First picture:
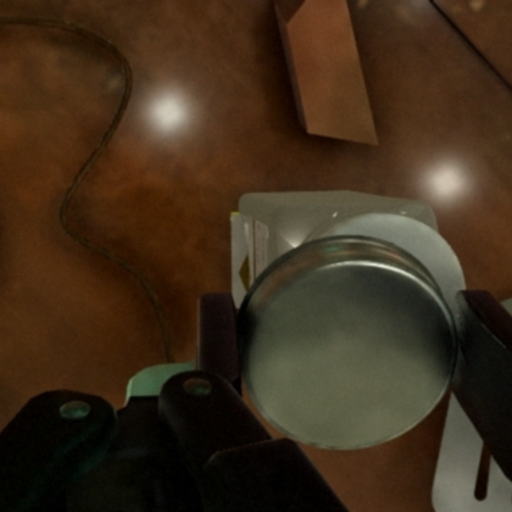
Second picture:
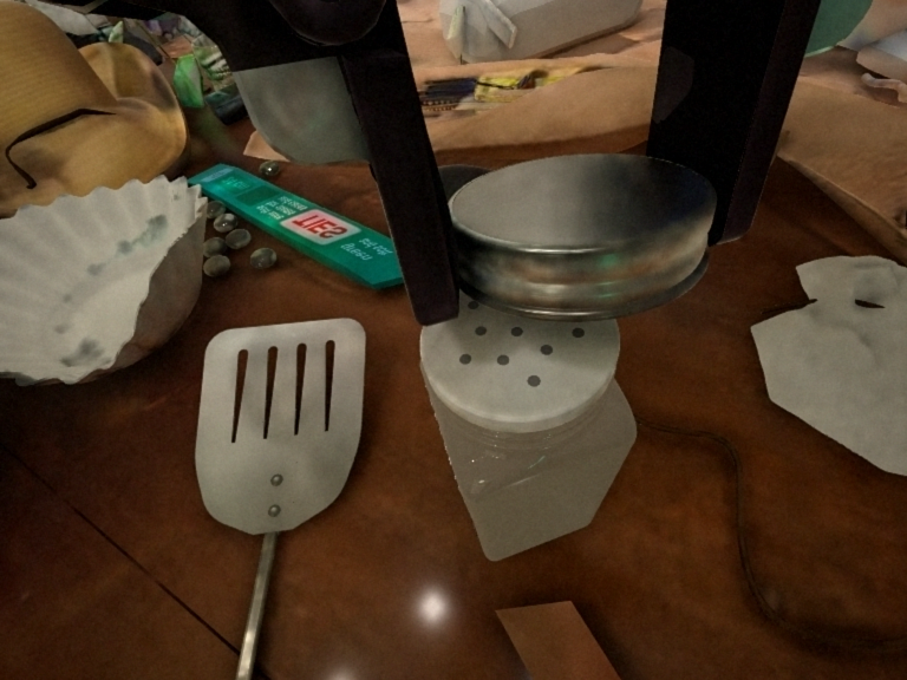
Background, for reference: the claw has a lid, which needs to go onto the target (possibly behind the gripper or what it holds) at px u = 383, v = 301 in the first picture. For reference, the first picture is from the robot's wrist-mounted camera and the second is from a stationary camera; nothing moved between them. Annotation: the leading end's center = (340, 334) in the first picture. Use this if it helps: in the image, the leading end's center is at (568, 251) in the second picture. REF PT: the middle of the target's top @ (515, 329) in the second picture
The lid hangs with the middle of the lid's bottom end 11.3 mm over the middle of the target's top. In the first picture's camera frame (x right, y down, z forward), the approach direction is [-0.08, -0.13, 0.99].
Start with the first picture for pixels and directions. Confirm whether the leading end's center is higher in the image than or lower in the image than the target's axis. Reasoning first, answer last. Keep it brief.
Leading end at (340, 334), target at (383, 301)
Gap along the axis ≈ 11.3 mm
Pushed straight on, it lands at (327, 323)
Its miss has a component of 21.6 px toward the bottom of the picture
Scale that way ≈ 4.39 px/mm
Offset = 21.6 / 4.39 = 4.9 mm
=> lower
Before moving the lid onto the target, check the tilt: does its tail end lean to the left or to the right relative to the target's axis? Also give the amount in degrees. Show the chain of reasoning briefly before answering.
Leading end at (340, 334)
10 mm back along its center line: (349, 357)
If it were straight, that would be at (353, 345)
The difference has a component of 3.2 px to the left
At about 4.98 px/mm, that's 3.2 / 4.98 = 0.6 mm
Its tail end leans asin(0.6 / 10) = 3° that way, so its leading end points to the right
=> 3° left
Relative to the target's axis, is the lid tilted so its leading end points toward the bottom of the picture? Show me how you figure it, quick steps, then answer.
Leading end at (340, 334)
10 mm back along its center line: (349, 357)
If it were straight, that would be at (353, 345)
The difference has a component of 12.0 px toward the bottom of the picture
At about 4.96 px/mm, that's 12.0 / 4.96 = 2.4 mm
Its tail end leans asin(2.4 / 10) = 14° that way, so its leading end points toward the top of the picture
=> no
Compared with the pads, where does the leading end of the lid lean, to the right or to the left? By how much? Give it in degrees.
0°
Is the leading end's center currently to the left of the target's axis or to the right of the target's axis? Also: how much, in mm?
12.5 mm left
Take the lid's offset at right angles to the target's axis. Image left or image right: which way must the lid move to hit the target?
Image right
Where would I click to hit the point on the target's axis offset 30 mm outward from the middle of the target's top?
(432, 329)
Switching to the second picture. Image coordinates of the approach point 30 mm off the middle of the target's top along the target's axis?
(510, 196)
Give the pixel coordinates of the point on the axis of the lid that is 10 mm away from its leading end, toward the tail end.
(569, 197)
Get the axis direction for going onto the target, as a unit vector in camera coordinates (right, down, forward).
[0.14, 0.60, 0.79]
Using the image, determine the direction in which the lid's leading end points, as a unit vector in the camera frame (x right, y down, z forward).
[0.15, 0.78, 0.61]
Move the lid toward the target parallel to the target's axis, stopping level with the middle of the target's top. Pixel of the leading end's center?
(564, 293)
